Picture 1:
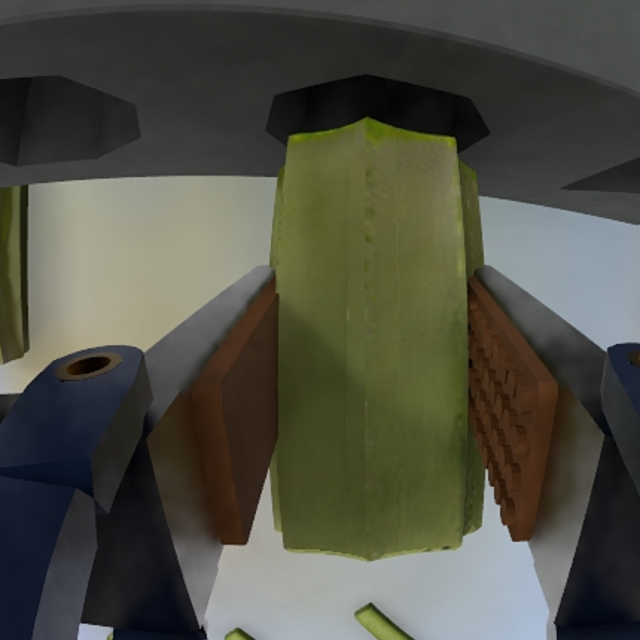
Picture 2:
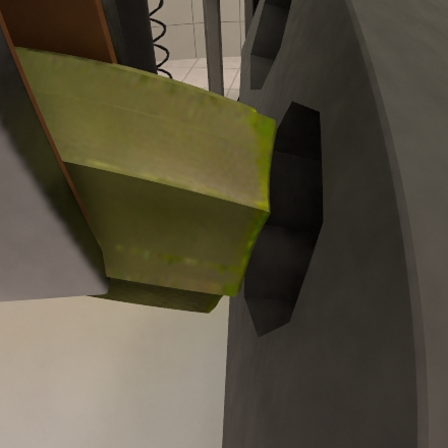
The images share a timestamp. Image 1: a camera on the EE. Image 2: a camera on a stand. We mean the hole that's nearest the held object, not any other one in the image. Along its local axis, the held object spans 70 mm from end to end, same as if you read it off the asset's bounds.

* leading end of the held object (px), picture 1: [372, 164]
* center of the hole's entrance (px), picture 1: [372, 129]
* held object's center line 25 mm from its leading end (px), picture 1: [372, 287]
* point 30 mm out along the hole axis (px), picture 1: [371, 275]
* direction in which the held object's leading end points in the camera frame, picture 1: [0.00, -1.00, -0.01]
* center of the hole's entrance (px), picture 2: [275, 216]
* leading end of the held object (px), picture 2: [236, 209]
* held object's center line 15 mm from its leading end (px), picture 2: [157, 189]
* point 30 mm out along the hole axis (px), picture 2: [117, 191]
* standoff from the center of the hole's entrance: 7.7 mm
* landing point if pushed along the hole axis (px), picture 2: [275, 216]
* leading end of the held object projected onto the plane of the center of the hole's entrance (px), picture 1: [372, 128]

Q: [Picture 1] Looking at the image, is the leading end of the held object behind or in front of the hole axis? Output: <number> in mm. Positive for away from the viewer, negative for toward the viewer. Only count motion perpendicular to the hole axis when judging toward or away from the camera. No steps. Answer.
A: -0.1

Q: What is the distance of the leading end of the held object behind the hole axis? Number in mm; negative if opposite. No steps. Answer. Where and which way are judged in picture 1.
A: -0.1

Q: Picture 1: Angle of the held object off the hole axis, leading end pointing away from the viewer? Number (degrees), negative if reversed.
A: 7

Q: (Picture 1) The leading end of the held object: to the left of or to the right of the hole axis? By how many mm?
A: 0.0 mm

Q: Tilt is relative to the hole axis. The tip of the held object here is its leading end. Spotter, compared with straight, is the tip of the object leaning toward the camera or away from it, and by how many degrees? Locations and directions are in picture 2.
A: Away from the camera, 5°
